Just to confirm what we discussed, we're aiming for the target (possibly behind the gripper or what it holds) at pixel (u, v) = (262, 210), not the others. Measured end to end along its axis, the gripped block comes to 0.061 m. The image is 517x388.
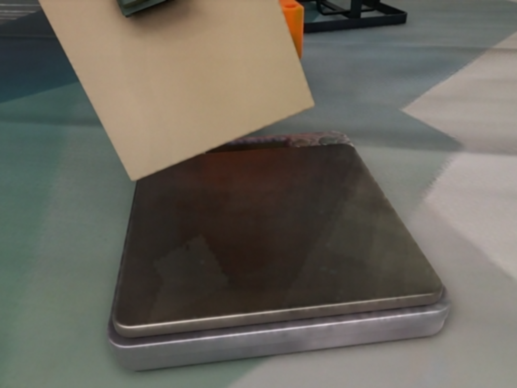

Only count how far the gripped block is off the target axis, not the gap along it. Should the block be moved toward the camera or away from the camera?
toward the camera
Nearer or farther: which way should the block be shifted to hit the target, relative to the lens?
Nearer
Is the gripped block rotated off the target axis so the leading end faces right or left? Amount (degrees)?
right, 19°
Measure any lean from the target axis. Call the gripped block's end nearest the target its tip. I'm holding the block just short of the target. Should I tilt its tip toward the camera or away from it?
Away from the camera.
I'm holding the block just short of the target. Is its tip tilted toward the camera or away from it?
Toward the camera.
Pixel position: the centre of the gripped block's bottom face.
(221,127)
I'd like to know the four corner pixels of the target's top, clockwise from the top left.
(141,157), (352,140), (451,293), (107,331)
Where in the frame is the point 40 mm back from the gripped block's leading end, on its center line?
(174,16)
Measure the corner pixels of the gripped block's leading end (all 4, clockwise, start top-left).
(155,141), (286,87), (316,106), (131,182)
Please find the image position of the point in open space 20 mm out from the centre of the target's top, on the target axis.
(261,164)
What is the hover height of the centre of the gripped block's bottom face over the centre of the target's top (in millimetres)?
30.6 mm
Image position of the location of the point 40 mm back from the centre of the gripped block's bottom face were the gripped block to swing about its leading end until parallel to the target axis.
(212,10)
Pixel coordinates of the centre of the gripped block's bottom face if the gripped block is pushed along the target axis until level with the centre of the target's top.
(227,197)
